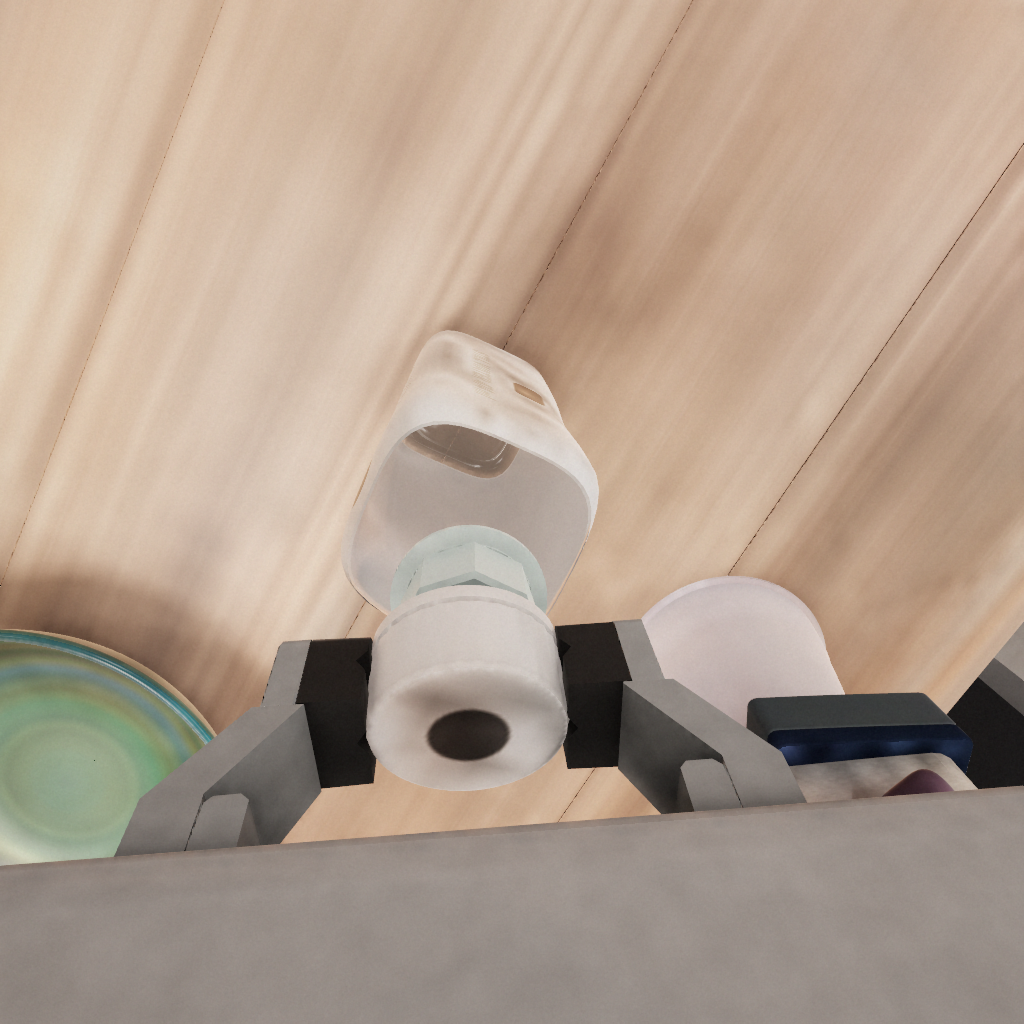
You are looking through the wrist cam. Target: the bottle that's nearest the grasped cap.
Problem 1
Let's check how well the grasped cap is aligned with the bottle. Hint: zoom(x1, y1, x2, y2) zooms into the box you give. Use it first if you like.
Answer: zoom(290, 520, 570, 800)
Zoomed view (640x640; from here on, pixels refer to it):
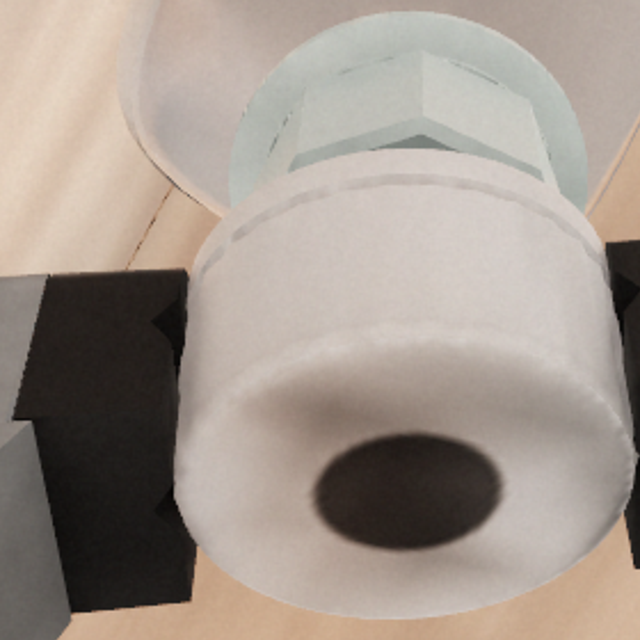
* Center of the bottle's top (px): [409, 270]
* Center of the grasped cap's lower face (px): [401, 298]
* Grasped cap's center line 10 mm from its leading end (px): [405, 405]
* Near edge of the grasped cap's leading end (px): [404, 143]
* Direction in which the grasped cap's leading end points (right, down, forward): [-0.08, -0.61, 0.79]
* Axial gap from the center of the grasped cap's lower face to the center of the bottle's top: 5.1 mm
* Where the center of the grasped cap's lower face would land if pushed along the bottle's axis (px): [401, 265]
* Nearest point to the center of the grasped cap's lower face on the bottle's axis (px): [409, 303]
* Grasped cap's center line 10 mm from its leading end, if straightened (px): [400, 370]
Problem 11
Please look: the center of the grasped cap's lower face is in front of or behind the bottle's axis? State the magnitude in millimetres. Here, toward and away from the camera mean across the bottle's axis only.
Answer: 0.4 mm in front
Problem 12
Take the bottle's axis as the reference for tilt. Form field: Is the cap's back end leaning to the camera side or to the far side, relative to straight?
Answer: The back end leans 18° to the far side.
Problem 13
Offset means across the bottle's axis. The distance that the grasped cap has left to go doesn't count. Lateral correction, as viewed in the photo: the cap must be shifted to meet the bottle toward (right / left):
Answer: Right
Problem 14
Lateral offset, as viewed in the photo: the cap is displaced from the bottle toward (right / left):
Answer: Left
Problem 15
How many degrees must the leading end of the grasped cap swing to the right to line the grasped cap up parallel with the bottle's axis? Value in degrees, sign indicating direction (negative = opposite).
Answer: 2
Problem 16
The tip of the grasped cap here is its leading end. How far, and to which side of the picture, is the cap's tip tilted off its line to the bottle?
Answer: 2° to the left
